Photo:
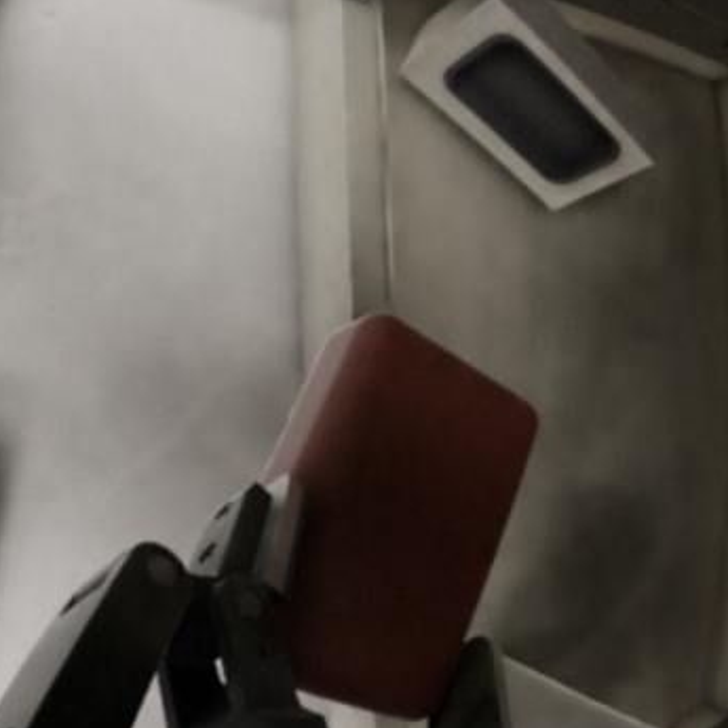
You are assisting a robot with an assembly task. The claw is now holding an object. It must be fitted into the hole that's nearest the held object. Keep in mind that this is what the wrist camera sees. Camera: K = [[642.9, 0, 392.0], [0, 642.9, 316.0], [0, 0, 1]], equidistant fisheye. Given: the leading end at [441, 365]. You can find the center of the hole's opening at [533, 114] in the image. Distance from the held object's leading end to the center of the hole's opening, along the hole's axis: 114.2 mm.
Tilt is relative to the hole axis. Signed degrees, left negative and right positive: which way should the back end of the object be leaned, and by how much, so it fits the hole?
+2°
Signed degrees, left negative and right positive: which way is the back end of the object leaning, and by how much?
-2°
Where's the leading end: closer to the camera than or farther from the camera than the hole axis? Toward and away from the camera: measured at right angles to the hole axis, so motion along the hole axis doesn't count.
farther
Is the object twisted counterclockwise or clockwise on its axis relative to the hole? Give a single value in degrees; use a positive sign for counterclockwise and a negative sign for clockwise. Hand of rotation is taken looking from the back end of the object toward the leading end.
4
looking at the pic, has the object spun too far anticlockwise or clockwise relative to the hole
anticlockwise
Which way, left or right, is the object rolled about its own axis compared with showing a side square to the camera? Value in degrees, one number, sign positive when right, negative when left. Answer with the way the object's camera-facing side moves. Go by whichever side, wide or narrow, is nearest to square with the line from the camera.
28
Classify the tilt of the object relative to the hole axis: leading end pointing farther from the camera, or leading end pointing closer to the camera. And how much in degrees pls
closer, 5°
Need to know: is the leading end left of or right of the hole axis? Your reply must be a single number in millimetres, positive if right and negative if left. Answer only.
-4.6
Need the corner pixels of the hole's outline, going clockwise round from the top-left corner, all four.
[442, 81], [507, 33], [622, 150], [554, 184]
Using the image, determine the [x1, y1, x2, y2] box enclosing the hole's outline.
[442, 33, 622, 184]
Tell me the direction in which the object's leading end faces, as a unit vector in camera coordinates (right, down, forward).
[0.36, -0.84, 0.41]
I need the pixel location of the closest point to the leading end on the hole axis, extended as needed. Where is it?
[459, 361]
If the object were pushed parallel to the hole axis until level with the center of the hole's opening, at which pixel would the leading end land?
[519, 122]
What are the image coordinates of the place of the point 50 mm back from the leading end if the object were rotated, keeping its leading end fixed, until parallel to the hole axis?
[386, 521]
